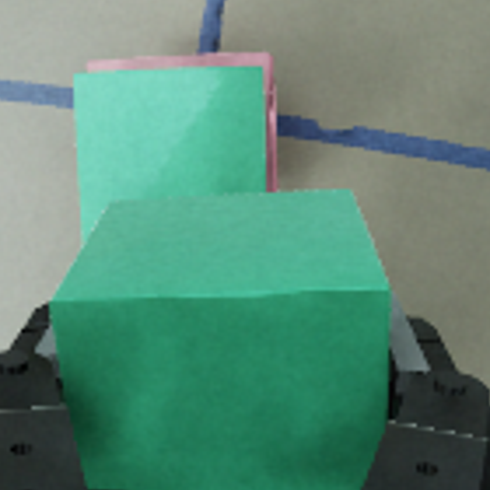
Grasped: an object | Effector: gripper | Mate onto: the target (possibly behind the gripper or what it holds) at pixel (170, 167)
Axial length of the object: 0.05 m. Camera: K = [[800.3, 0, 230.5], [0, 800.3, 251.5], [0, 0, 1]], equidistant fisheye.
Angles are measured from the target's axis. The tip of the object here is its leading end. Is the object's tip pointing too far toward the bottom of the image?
No
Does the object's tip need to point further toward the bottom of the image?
Yes
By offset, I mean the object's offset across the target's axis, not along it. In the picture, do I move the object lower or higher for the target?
Move it higher in the picture.
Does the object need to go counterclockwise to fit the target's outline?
No
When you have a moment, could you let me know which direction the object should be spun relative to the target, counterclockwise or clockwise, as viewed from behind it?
Clockwise
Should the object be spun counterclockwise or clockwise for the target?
Clockwise
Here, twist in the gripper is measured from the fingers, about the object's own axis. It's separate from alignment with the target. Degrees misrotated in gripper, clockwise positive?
-5.8°
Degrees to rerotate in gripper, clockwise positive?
+5.8°
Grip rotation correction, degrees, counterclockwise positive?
-5.8°
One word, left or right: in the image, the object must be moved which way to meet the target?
left
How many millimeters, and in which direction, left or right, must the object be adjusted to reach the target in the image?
17.6 mm, left
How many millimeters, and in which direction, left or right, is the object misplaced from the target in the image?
17.6 mm, right
